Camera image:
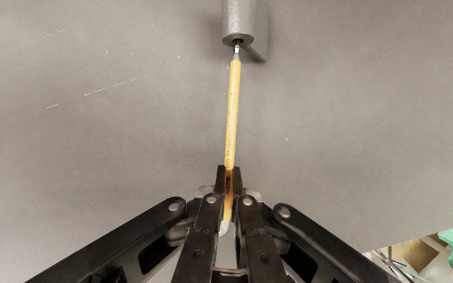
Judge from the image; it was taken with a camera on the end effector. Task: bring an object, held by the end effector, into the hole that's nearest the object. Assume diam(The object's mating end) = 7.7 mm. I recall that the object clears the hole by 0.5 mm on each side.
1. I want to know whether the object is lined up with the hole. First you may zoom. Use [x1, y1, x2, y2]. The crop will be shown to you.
[200, 0, 300, 100]
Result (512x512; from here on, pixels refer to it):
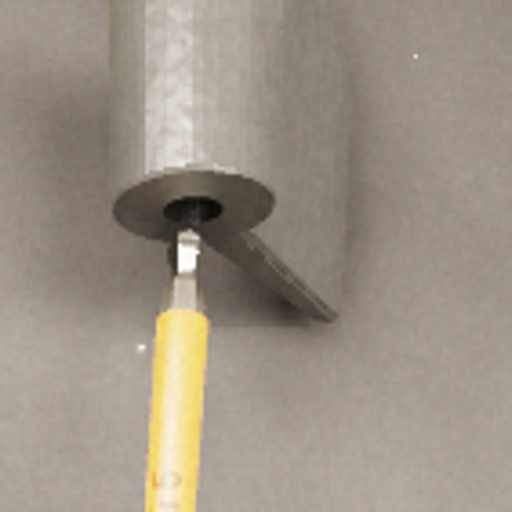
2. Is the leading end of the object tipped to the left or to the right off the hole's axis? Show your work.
Leading end at (188, 236)
30 mm back along its center line: (174, 446)
If it were straight, that would be at (187, 451)
The difference has a component of 12.5 px to the left
At about 6.44 px/mm, that's 12.5 / 6.44 = 1.9 mm
Its tail end leans asin(1.9 / 30) = 4° that way, so its leading end points to the right
Answer: Right
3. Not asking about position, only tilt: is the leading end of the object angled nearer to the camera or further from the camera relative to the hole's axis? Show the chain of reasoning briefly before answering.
If it were straight, the object would be seen about 70° from end-on
It's seen about 63° from end-on
Its tail end leans 70 - 63 = 7° nearer to the camera, so its leading end points further from the camera
Answer: Further
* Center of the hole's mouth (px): (192, 210)
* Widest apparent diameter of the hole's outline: 61 px
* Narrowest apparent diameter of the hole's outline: 27 px
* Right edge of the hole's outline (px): (223, 209)
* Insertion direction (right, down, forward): [-0.01, -0.97, -0.25]
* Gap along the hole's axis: 2.5 mm
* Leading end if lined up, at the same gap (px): (192, 230)
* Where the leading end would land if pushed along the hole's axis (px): (188, 216)
